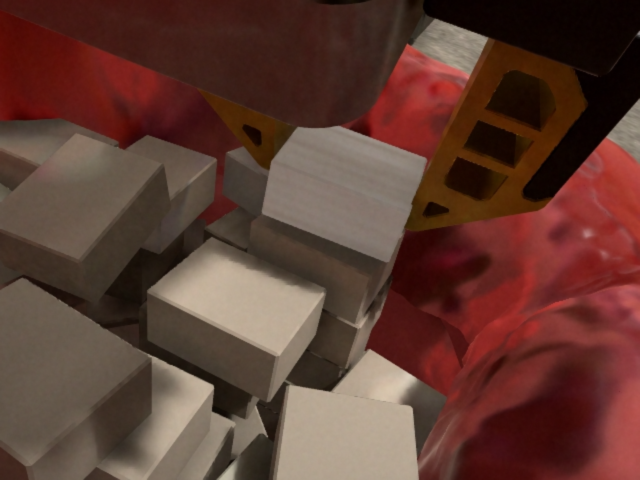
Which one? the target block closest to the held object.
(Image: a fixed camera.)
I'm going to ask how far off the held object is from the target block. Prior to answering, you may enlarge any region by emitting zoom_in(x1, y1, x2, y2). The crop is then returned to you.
zoom_in(200, 80, 450, 330)
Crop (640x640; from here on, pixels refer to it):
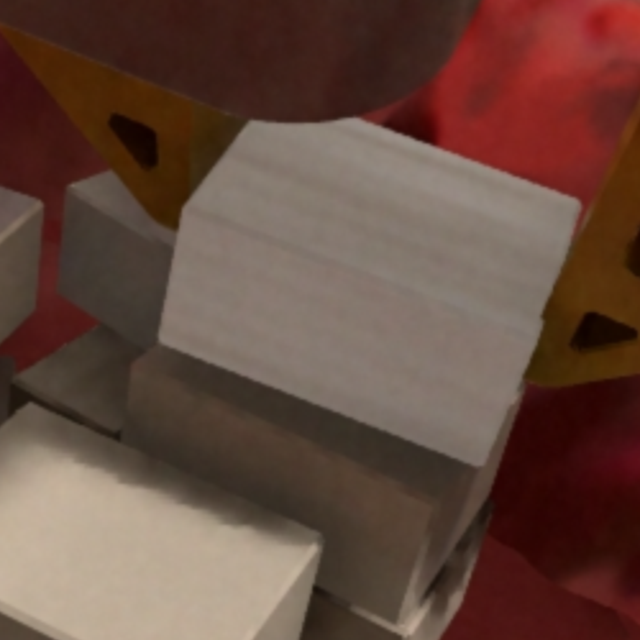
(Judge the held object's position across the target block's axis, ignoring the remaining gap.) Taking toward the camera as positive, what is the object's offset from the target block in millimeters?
-3.8 mm
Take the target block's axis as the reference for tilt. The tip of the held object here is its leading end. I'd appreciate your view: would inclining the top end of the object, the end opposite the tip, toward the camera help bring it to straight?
No
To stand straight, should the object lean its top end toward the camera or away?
away
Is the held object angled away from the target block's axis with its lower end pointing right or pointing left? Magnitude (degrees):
3° left
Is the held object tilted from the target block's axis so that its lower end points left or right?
left
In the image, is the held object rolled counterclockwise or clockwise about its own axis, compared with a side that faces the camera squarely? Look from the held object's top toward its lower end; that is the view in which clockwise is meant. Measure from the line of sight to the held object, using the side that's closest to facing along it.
clockwise
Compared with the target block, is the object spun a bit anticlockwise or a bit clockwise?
anticlockwise
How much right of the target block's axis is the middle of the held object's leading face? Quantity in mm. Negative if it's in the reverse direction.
+0.9
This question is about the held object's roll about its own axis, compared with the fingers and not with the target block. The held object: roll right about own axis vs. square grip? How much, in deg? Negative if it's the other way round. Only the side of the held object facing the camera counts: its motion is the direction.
+2
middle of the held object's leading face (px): (353, 334)
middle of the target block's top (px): (336, 370)
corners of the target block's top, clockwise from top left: (125, 361), (251, 259), (531, 378), (441, 506)
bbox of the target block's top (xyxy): [125, 259, 531, 506]
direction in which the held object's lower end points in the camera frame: [-0.22, 0.72, 0.66]
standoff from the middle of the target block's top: 2.5 mm
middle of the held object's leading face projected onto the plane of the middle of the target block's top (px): (349, 353)
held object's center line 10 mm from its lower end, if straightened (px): (373, 255)
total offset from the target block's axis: 3.9 mm
